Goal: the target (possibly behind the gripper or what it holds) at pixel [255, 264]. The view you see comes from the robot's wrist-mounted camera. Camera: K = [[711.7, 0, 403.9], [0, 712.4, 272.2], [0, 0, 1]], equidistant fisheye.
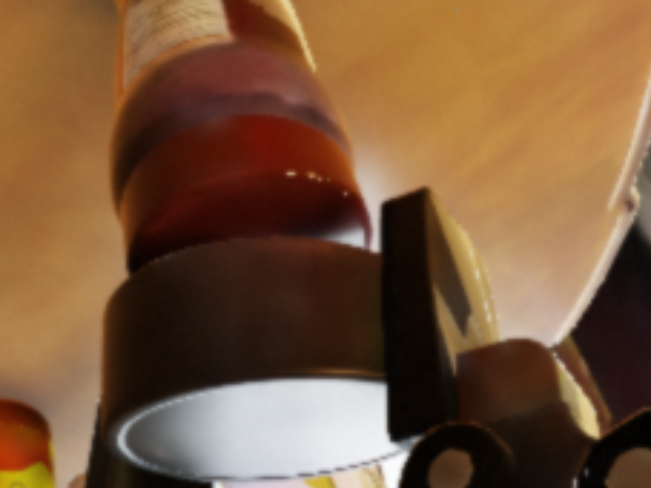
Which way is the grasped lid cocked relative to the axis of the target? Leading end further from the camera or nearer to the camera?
Nearer
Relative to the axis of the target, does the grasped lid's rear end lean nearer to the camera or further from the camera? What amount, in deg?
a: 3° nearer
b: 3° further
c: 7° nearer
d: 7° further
d
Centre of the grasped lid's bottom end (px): (269, 322)
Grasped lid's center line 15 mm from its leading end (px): (276, 416)
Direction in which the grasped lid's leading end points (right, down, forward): [-0.15, -0.86, 0.48]
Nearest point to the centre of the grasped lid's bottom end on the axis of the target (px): (270, 324)
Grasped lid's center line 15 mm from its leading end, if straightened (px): (291, 408)
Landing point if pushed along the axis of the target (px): (254, 262)
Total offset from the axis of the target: 0 mm
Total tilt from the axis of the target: 12°
